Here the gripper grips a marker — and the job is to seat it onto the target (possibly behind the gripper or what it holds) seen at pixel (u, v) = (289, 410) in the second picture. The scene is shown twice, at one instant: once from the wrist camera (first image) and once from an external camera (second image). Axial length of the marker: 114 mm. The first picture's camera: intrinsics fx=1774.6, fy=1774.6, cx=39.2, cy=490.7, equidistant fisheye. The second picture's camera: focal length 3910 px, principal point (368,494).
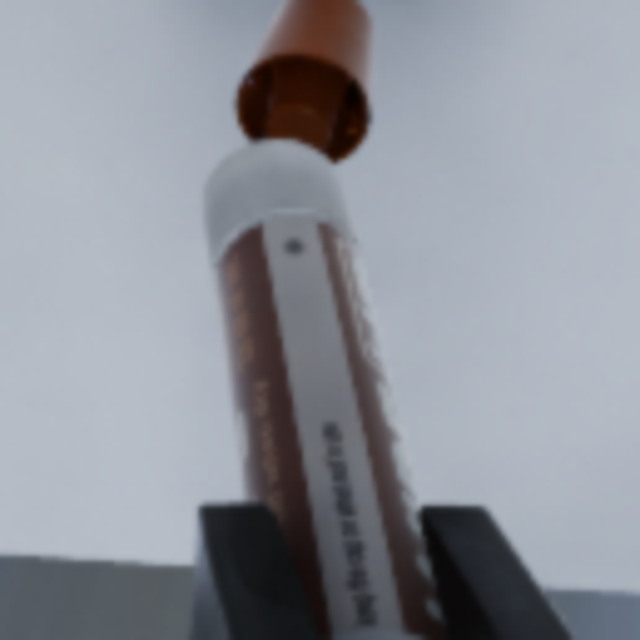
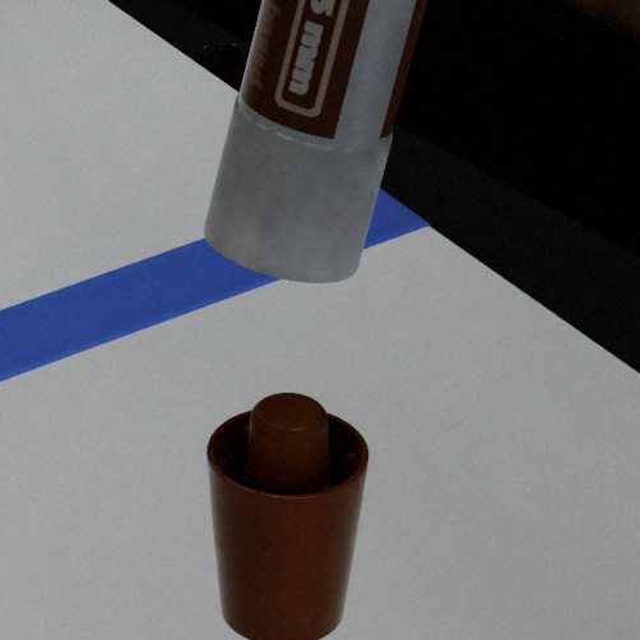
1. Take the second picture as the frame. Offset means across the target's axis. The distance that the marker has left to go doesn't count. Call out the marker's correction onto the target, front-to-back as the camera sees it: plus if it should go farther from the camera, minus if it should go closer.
-2.6 mm

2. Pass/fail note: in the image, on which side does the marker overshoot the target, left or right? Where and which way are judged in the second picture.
Left

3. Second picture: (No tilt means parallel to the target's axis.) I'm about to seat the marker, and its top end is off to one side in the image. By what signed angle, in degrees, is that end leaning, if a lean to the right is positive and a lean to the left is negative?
12°

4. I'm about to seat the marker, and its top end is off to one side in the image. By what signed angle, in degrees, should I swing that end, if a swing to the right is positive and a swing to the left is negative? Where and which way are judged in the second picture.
-12°

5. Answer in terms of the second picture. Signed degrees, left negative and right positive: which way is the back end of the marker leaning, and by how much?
+12°

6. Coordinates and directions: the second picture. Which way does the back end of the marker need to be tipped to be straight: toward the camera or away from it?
The back end needs to be tipped toward the camera.
